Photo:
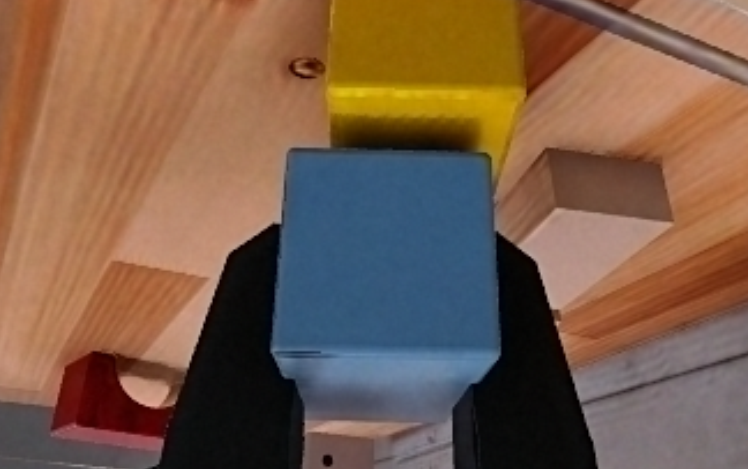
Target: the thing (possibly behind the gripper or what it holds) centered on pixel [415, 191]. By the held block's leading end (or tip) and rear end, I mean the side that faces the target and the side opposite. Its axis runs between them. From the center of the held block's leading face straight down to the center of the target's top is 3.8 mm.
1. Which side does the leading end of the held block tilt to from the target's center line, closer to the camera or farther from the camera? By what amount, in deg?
closer, 4°
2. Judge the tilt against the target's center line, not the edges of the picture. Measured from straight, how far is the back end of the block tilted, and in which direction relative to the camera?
4°, away from the camera
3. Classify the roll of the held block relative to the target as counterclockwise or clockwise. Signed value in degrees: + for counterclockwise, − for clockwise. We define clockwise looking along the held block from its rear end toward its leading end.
-1
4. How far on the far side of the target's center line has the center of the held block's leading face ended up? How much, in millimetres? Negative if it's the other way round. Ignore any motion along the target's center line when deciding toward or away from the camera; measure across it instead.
5.1
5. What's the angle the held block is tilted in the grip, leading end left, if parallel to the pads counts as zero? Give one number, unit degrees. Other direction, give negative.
0
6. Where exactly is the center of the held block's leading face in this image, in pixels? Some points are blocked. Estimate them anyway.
(382,224)
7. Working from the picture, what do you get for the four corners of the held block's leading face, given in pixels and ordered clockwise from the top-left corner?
(286,143), (492,149), (447,277), (309,274)
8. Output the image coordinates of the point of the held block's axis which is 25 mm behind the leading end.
(380,373)
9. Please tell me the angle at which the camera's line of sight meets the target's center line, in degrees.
63°
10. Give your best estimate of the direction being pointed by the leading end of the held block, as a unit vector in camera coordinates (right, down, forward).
[0.01, -0.87, 0.50]
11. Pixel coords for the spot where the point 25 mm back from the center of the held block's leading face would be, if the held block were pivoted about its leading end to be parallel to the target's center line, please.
(380,370)
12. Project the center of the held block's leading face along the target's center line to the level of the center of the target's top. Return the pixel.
(383,204)
